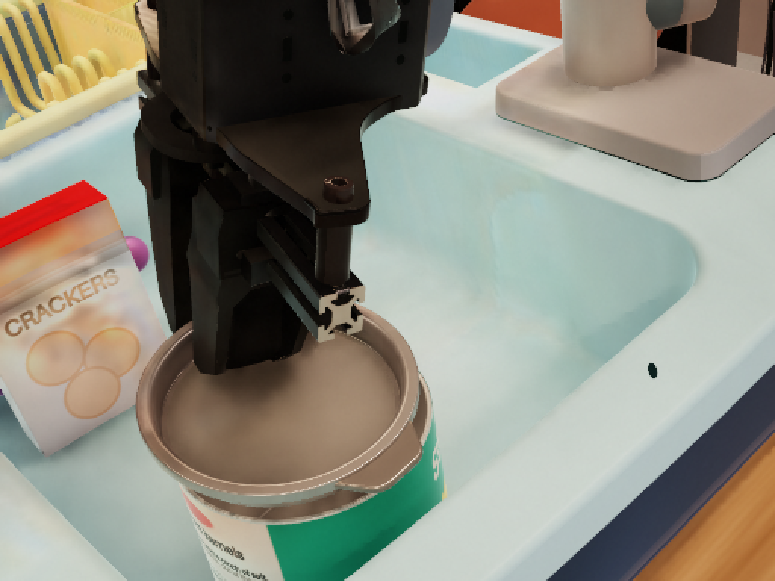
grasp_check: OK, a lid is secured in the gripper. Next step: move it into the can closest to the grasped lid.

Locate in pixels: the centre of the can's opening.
[300, 419]
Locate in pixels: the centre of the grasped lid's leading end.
[281, 410]
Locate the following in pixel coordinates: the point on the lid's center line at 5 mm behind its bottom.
[279, 395]
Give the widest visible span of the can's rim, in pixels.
256 px
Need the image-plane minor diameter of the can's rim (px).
173 px
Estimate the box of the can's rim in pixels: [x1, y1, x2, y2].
[175, 337, 427, 517]
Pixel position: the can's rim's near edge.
[326, 511]
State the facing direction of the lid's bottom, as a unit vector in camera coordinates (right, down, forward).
[0.05, 0.76, 0.64]
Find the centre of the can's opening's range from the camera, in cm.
24.0 cm
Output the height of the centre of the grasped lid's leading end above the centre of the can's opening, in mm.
3.7 mm
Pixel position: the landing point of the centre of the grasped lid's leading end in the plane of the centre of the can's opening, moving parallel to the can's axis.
[285, 422]
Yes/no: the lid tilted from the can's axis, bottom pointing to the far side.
yes
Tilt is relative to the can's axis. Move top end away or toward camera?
away
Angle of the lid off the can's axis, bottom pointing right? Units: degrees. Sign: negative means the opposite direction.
-5
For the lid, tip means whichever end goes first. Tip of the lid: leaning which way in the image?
Left
